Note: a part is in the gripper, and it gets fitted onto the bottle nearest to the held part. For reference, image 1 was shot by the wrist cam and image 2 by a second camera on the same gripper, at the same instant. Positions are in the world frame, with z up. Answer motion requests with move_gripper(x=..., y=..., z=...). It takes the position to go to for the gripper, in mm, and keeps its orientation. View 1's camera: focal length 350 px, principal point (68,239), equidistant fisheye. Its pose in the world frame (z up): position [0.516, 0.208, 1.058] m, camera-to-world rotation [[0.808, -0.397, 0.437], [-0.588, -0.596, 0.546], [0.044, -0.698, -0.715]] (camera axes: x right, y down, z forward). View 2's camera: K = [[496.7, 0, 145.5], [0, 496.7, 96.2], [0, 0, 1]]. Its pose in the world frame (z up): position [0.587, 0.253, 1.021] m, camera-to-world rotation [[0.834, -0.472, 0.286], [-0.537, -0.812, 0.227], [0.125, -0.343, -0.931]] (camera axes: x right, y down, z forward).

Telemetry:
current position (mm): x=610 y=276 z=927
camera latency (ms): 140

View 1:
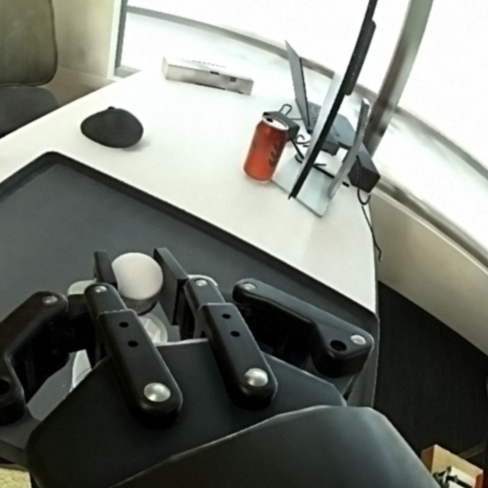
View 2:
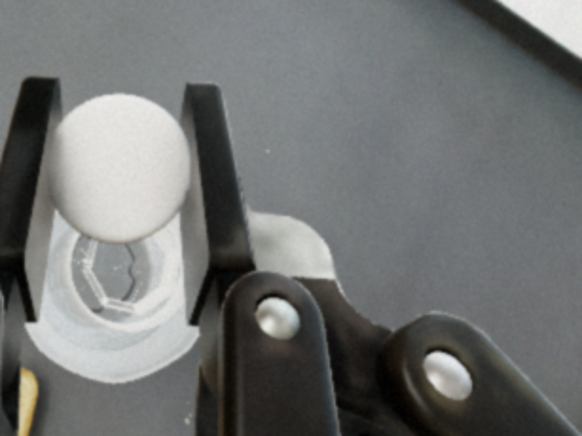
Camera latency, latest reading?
140 ms

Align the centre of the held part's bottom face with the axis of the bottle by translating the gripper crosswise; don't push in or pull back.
move_gripper(x=605, y=260, z=927)

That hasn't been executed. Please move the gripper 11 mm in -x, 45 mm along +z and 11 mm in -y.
move_gripper(x=599, y=265, z=972)
